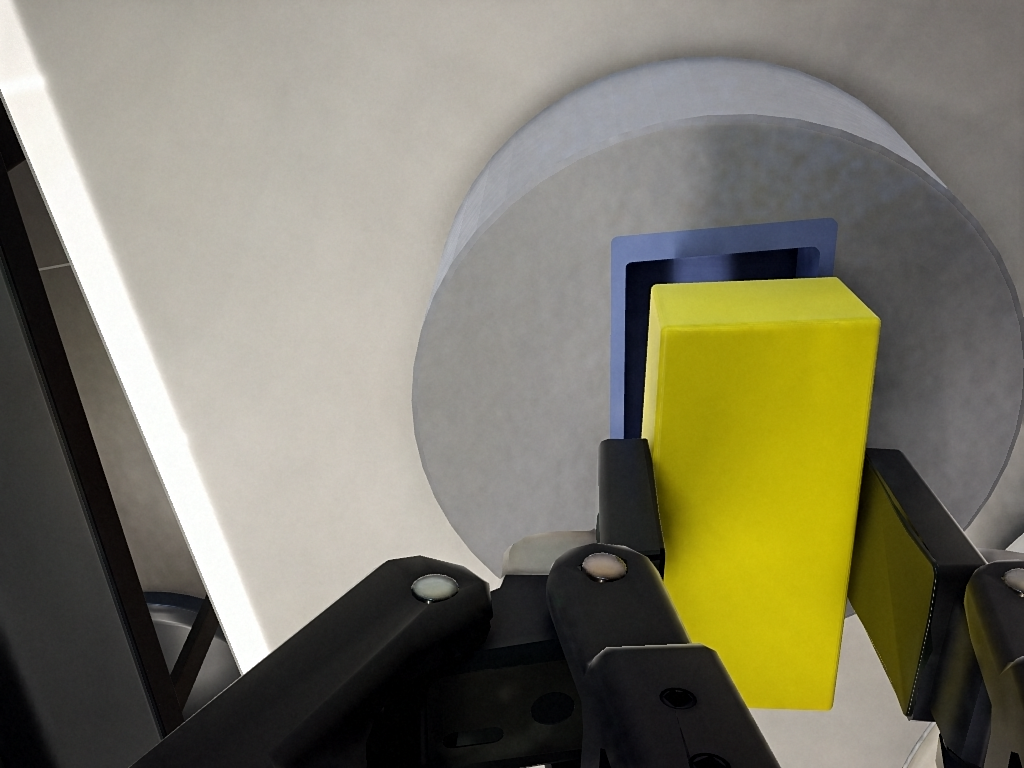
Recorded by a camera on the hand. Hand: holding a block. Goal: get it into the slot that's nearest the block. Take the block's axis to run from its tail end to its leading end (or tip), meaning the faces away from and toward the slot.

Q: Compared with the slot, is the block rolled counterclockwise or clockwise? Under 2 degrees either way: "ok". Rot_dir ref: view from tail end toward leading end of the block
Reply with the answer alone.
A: clockwise
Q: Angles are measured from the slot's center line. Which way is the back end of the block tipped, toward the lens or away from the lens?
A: Toward the lens
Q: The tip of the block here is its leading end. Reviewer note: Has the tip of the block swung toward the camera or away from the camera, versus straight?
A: The tip has swung 9.9° away from the camera.
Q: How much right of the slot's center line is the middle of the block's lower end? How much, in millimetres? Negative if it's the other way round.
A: 1.1
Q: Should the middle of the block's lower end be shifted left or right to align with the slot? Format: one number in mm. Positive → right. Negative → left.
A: -1.1
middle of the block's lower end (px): (728, 453)
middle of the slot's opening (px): (713, 416)
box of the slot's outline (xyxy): [622, 249, 821, 561]
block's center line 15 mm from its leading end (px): (741, 489)
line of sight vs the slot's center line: 30.7 degrees
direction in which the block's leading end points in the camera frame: [0.05, -0.31, 0.95]
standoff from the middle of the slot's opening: 12.7 mm
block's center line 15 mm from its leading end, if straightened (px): (740, 505)
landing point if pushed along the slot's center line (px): (719, 415)
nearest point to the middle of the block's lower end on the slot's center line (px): (722, 455)
